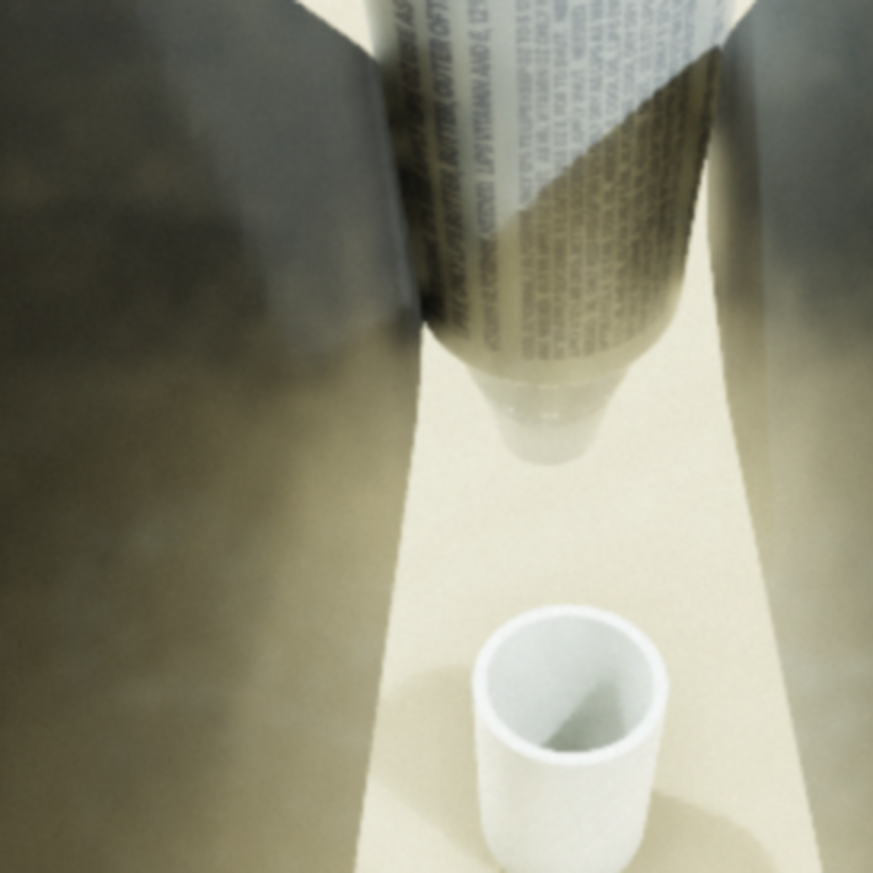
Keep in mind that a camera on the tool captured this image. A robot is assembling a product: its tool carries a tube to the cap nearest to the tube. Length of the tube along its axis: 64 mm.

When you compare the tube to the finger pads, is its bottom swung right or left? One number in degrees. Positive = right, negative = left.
-3
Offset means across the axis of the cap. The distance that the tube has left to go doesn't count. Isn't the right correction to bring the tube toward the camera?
No
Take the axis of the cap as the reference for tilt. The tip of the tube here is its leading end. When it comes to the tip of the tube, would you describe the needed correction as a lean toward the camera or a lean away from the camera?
Toward
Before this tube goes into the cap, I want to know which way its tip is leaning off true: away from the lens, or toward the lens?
Away from the lens
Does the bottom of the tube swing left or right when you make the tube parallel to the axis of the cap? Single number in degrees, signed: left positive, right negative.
1
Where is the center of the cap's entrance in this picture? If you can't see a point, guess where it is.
(570, 681)
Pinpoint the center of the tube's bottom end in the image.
(547, 425)
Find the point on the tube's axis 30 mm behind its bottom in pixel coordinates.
(552, 109)
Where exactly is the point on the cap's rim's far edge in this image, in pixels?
(574, 615)
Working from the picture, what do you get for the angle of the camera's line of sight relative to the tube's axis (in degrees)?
33 deg
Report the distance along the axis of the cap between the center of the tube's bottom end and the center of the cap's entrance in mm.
31 mm
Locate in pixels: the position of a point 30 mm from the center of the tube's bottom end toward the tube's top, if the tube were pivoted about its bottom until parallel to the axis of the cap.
(567, 35)
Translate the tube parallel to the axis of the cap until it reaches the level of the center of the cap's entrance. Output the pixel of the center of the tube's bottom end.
(532, 711)
